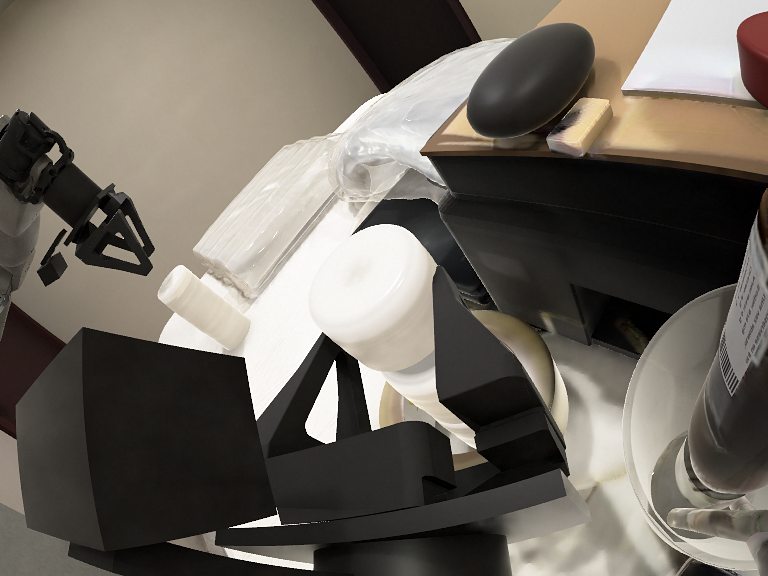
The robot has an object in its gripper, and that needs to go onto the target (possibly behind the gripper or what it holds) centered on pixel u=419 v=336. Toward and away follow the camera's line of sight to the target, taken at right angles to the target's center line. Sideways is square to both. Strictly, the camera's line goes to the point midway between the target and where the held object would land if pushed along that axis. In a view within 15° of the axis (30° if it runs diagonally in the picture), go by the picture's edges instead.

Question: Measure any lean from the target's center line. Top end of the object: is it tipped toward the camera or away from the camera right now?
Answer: toward
